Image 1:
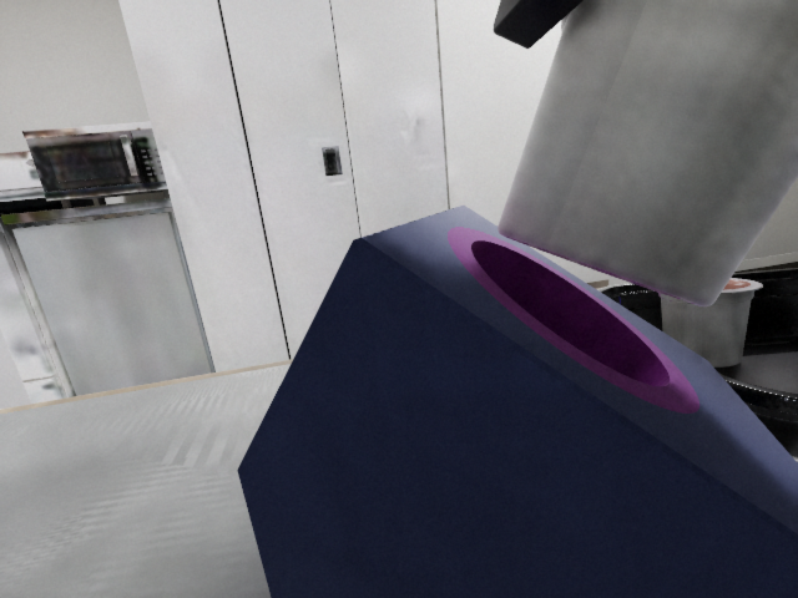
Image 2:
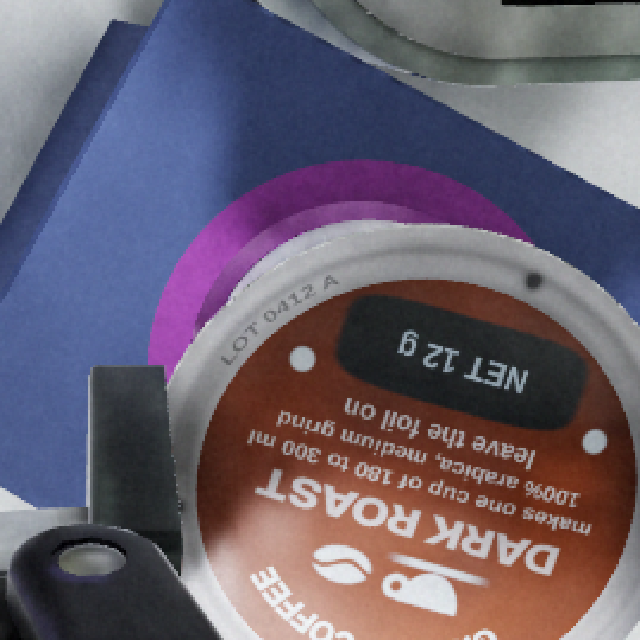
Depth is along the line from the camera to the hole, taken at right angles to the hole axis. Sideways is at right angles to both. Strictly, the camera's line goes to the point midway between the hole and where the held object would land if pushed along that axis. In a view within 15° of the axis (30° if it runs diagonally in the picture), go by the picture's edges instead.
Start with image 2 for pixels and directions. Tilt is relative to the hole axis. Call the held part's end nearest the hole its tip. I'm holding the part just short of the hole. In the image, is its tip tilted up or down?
Up
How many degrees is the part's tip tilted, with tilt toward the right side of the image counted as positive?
-6.1°
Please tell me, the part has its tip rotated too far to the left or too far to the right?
Too far to the left.
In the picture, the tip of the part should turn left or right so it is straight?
right
